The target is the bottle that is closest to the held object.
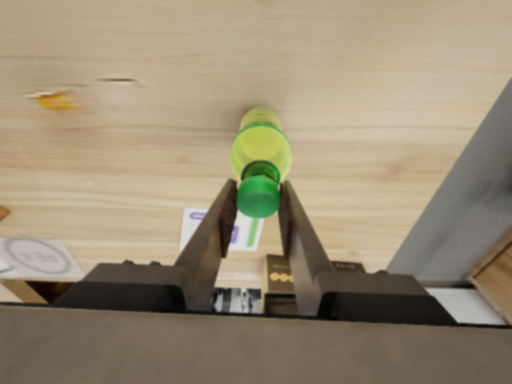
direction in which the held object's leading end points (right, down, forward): [0.03, -0.71, 0.70]
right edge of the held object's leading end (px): [278, 190]
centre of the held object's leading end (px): [258, 190]

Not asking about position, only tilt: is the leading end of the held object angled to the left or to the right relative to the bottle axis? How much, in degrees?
1° right
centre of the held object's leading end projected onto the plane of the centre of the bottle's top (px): [258, 186]

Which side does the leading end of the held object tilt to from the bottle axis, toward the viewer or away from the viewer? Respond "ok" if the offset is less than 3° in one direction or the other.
toward

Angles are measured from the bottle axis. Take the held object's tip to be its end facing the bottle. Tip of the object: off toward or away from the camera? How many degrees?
Toward, 13°
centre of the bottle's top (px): [260, 187]
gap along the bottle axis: 0.55 cm
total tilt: 13°
